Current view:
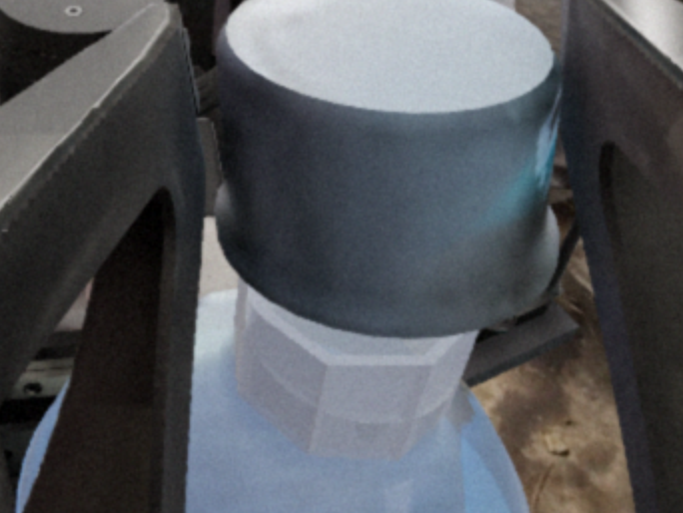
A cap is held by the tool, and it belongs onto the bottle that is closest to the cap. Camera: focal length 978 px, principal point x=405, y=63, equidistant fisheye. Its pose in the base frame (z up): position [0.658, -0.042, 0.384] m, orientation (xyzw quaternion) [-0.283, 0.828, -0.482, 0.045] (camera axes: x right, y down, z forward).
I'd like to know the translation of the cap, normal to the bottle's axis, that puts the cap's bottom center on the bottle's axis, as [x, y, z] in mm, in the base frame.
[3.1, -5.2, 0.0]
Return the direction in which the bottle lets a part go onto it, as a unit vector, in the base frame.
[0.00, 0.00, -1.00]
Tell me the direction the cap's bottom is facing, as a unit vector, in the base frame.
[-0.16, 0.04, -0.99]
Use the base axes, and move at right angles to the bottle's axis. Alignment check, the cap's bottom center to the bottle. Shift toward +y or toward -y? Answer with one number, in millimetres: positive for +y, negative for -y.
-5.2
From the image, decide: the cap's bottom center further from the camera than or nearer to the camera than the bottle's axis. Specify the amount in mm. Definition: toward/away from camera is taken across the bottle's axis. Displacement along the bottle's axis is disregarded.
6.0 mm nearer
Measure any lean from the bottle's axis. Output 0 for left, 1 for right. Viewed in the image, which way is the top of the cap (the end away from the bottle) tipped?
0
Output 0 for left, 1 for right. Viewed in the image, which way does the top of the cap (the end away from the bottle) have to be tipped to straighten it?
1
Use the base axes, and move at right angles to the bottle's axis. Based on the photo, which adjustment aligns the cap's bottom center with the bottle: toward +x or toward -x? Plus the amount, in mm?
3.1 mm +x
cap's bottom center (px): x=386, y=226
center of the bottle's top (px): x=366, y=272
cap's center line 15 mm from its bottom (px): x=398, y=93
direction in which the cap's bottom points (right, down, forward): [-0.08, 0.89, 0.44]
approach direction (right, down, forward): [-0.20, 0.82, 0.53]
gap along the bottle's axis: 12.7 mm
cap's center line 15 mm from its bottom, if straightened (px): x=417, y=105
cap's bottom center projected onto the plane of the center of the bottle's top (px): x=364, y=311
